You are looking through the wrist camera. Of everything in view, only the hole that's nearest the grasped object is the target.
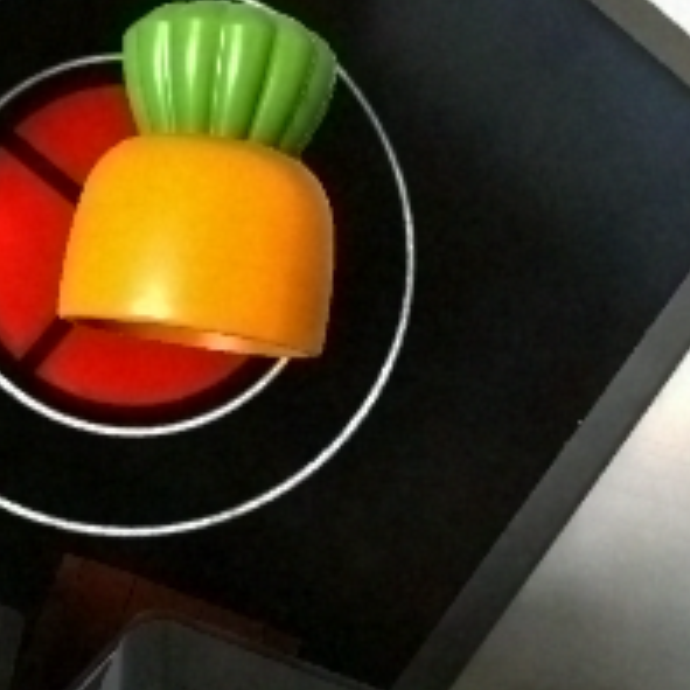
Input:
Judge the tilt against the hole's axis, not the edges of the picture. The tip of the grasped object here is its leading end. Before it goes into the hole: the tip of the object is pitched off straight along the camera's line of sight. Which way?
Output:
Away from the lens
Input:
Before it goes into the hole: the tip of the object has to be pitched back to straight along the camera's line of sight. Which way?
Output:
Toward the lens
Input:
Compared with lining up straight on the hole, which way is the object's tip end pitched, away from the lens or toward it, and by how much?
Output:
Away from the lens, 10.3°
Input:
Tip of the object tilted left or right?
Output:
Right
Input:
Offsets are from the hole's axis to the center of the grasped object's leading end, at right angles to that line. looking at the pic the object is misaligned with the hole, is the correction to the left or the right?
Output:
to the left
